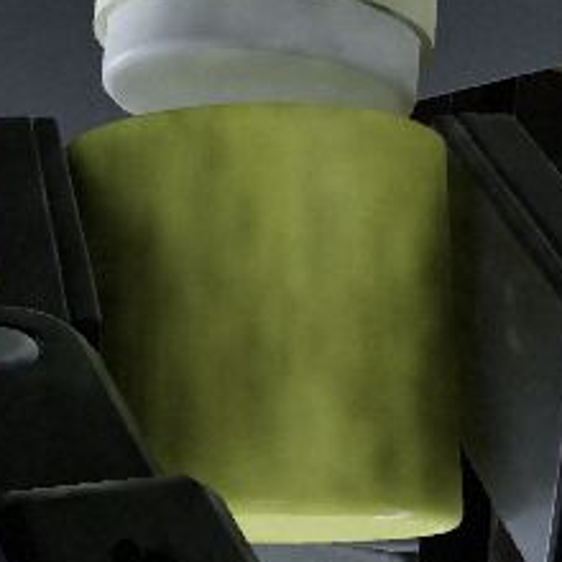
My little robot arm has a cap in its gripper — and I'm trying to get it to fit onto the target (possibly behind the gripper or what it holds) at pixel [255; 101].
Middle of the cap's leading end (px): (251, 152)
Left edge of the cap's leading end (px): (62, 156)
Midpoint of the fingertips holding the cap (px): (235, 227)
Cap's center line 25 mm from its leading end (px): (260, 467)
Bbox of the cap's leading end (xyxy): [62, 101, 443, 195]
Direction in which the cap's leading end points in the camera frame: [0.01, -0.96, 0.27]
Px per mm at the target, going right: 12.7
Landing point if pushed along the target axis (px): (255, 111)
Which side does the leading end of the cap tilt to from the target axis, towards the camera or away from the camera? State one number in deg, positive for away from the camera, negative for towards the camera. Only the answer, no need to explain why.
-3
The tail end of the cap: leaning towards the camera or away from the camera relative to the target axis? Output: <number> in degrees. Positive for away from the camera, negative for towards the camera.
3
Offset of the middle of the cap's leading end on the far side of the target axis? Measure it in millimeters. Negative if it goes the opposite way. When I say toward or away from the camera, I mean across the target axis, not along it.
2.4
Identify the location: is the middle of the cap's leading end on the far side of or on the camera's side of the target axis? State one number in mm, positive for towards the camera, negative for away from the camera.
-2.4
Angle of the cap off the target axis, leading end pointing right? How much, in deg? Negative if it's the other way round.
-7
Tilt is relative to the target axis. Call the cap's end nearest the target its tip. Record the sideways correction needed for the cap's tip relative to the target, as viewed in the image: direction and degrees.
Right, 7°
